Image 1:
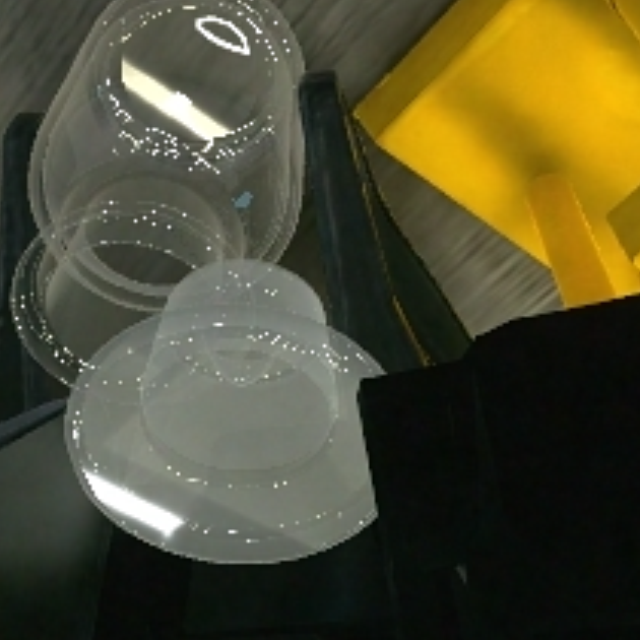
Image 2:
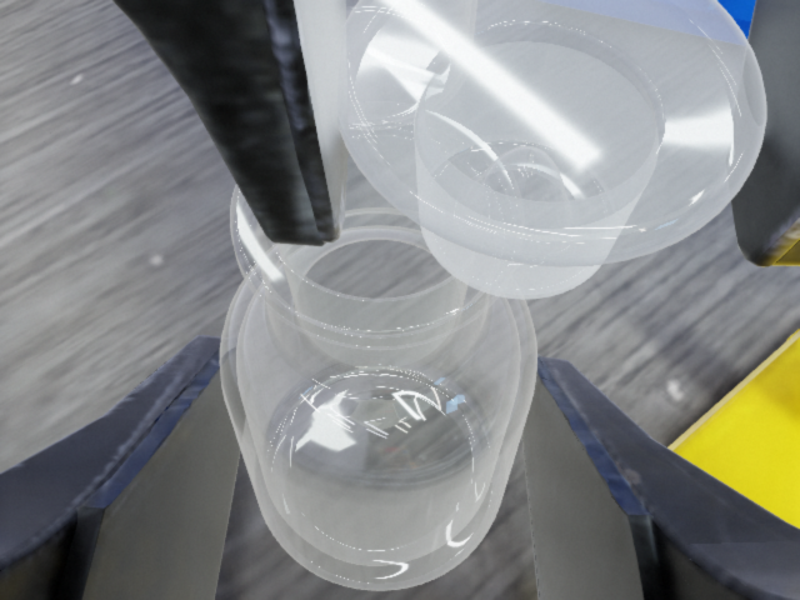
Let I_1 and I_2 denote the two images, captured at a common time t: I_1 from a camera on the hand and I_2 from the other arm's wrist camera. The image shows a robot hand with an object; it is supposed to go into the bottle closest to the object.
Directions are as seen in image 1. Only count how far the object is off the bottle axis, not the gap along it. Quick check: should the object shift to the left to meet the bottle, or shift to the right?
It should shift to the left.

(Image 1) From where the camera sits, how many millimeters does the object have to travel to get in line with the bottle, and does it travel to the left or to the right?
15 mm, to the left

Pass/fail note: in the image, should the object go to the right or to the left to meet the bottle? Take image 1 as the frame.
To the left

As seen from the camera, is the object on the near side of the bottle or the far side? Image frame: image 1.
near

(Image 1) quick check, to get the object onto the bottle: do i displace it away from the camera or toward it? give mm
away from the camera, 4 mm
